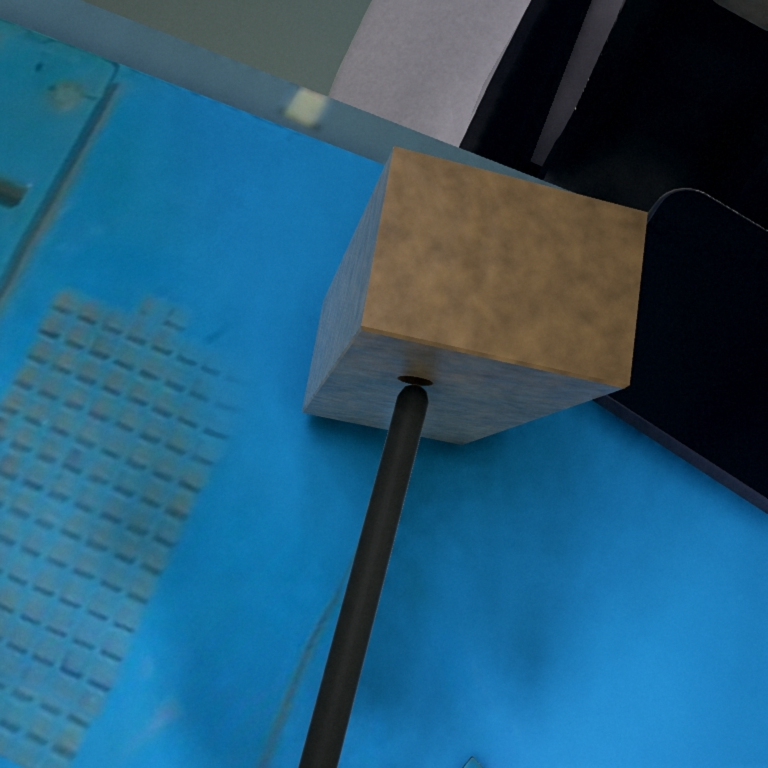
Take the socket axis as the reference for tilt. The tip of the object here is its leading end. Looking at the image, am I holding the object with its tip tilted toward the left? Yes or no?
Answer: No
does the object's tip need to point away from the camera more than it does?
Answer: no
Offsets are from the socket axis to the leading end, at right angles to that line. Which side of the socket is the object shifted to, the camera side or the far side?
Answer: The far side, 2.2 mm.
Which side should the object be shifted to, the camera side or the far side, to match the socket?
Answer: The camera side, 2.2 mm.
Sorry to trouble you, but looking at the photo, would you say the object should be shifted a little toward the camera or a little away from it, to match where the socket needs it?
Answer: toward
